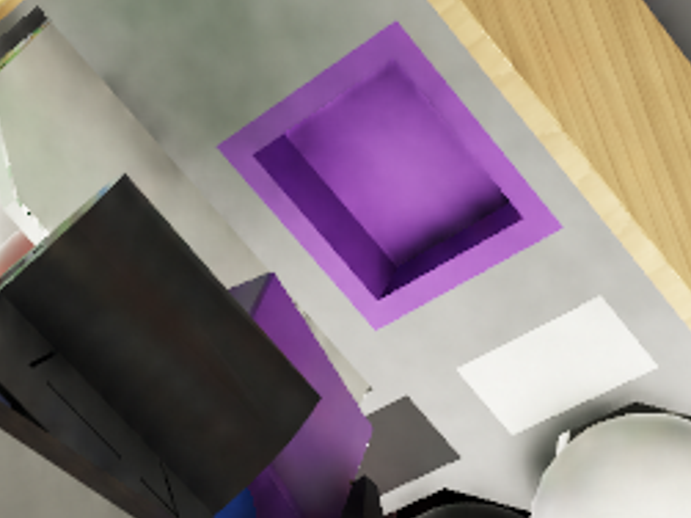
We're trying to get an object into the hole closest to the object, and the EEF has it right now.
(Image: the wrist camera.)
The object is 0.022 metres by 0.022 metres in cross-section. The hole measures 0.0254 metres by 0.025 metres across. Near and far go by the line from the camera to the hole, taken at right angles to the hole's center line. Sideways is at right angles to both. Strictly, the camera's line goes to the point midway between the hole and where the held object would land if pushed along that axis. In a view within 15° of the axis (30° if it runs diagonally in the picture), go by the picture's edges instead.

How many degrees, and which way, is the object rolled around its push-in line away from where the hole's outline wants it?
10° clockwise.

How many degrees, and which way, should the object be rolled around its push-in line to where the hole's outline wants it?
10° counterclockwise.

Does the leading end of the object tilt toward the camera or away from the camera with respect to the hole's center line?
Away

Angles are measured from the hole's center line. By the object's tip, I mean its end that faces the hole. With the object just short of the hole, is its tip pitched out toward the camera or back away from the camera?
Back away from the camera

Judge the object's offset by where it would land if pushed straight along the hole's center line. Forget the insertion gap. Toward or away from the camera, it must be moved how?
Toward the camera

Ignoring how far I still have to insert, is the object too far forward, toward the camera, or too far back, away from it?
It's too far back.

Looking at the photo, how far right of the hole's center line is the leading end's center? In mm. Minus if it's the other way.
-2

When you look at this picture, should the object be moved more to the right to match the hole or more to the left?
right

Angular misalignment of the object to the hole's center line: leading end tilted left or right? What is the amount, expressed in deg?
Left, 4°

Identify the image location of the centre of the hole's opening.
[385, 186]

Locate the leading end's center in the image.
[242, 382]

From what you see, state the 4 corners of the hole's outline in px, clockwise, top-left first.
[251, 151], [395, 57], [525, 222], [377, 301]

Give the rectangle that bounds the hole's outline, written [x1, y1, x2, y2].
[251, 57, 525, 301]

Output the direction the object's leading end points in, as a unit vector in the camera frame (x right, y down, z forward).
[0.25, -0.57, 0.79]

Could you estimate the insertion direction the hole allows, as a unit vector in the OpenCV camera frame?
[0.36, -0.60, 0.71]

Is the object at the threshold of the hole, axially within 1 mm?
No

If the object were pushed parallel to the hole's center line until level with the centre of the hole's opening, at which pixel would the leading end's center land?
[360, 201]
